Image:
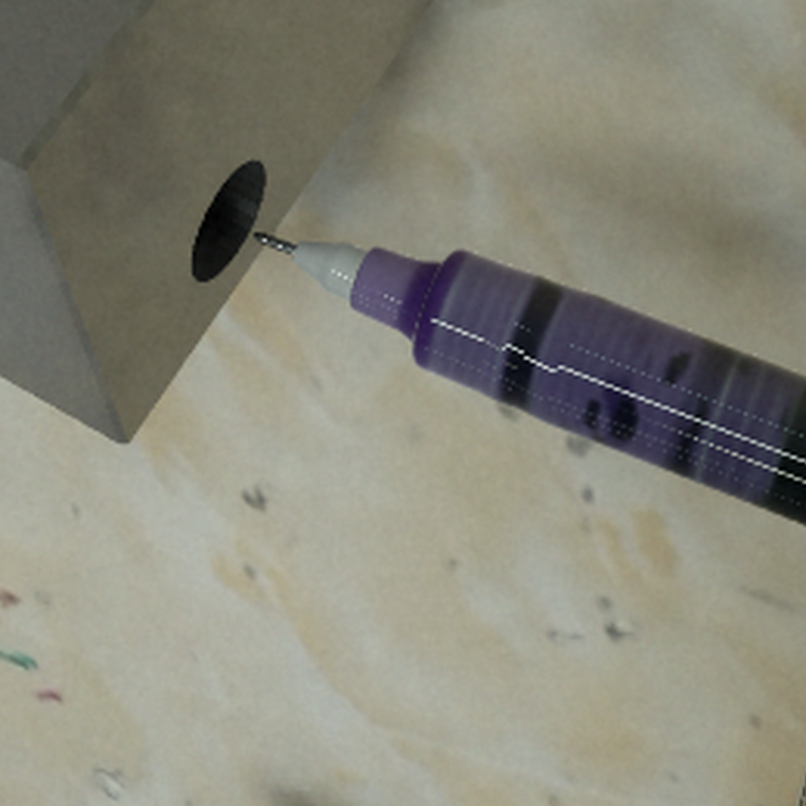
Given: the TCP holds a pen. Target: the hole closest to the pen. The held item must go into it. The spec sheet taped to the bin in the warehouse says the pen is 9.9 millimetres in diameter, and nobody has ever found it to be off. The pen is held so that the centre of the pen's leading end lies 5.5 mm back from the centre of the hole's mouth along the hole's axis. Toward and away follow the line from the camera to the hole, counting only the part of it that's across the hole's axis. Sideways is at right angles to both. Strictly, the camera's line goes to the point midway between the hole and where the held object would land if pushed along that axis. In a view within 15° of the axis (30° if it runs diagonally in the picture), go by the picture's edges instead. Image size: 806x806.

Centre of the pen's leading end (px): (254, 234)
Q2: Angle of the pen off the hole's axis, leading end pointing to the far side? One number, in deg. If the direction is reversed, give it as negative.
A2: -6
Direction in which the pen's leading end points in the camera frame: [-0.92, -0.30, 0.26]
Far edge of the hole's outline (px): (249, 231)
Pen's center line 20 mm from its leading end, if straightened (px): (485, 353)
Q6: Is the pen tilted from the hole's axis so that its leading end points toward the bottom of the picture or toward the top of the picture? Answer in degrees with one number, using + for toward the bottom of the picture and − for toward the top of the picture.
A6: +6
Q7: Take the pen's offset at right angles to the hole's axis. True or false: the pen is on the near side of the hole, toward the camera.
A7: True
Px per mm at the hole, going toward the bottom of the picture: 12.8
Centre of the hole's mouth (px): (229, 221)
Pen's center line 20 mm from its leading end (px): (501, 331)
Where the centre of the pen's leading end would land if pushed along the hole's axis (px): (193, 203)
